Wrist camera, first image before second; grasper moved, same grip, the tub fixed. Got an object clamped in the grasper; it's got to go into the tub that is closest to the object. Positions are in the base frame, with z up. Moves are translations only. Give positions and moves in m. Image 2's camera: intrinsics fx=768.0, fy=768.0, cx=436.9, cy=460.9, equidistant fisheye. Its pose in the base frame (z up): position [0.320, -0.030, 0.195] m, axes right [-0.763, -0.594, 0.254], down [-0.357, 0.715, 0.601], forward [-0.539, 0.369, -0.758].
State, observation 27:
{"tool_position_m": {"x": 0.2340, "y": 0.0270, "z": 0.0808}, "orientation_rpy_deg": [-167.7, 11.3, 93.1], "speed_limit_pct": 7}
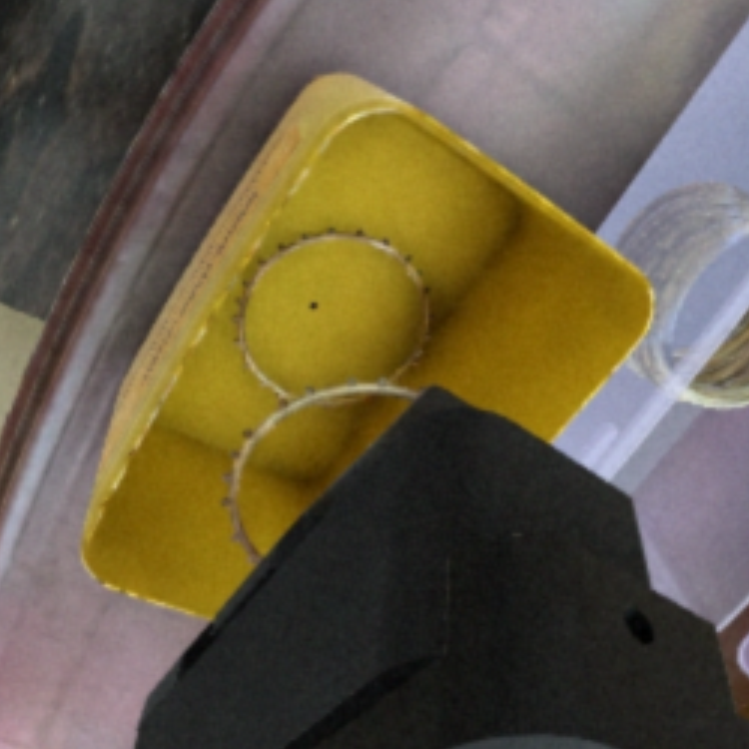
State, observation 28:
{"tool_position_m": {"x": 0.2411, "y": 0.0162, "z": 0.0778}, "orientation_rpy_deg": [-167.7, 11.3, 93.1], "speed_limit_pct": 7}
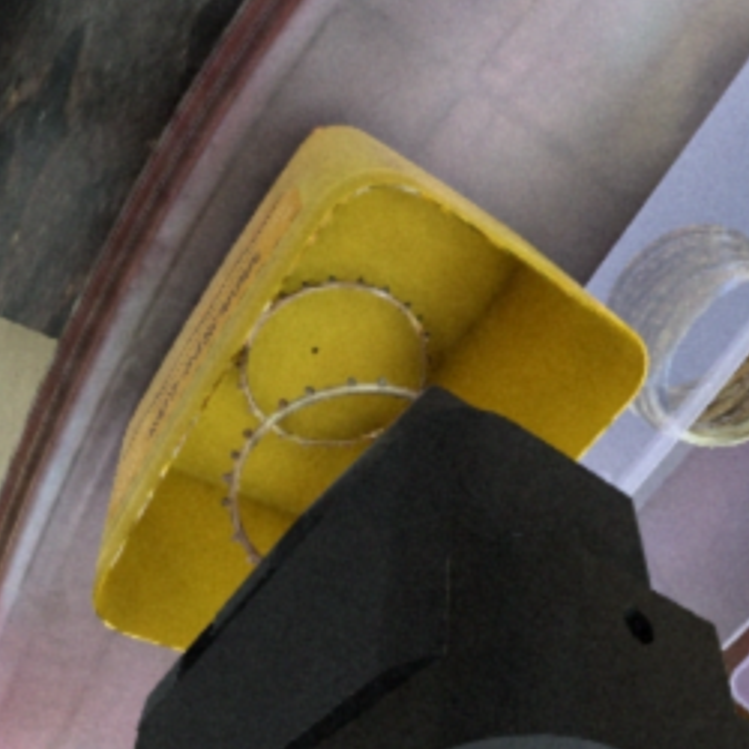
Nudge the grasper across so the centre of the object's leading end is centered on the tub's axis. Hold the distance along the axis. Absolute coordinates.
{"x": 0.2377, "y": 0.0205, "z": 0.0778}
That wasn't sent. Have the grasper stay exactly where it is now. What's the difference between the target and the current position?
{"x": 0.0000, "y": 0.0000, "z": 0.0000}
